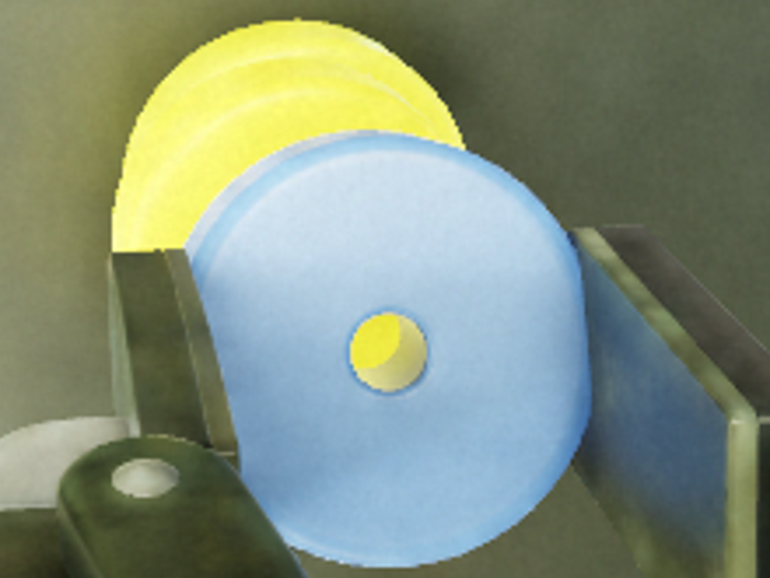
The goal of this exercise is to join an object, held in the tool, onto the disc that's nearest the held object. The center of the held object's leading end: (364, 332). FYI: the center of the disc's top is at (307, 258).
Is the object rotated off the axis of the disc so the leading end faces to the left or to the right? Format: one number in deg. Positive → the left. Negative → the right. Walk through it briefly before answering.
Leading end at (364, 332)
10 mm back along its center line: (387, 351)
If it were straight, that would be at (397, 378)
The difference has a component of 9.1 px to the left
At about 11.58 px/mm, that's 9.1 / 11.58 = 0.8 mm
Its rear end leans asin(0.8 / 10) = 5° that way, so its leading end points to the right
Answer: -5

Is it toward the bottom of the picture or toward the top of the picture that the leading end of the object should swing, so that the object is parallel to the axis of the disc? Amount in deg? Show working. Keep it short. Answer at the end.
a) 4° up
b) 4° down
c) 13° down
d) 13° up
Leading end at (364, 332)
10 mm back along its center line: (387, 351)
If it were straight, that would be at (397, 378)
The difference has a component of 25.6 px toward the top of the picture
At about 11.17 px/mm, that's 25.6 / 11.17 = 2.3 mm
Its rear end leans asin(2.3 / 10) = 13° that way, so its leading end points toward the bottom of the picture
Answer: d

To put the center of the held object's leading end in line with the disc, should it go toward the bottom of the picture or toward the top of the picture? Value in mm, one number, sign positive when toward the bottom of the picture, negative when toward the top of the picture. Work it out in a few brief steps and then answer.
Leading end at (364, 332), disc at (307, 258)
Gap along the axis ≈ 19.2 mm
Pushed straight on, it lands at (310, 257)
Its miss has a component of 0.9 px toward the top of the picture
Scale that way ≈ 9.6 px/mm
Offset = 0.9 / 9.6 = 0.1 mm
Answer: 0.1

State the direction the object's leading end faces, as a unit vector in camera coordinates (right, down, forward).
[-0.04, 0.03, 1.00]

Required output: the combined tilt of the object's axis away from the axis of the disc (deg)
14
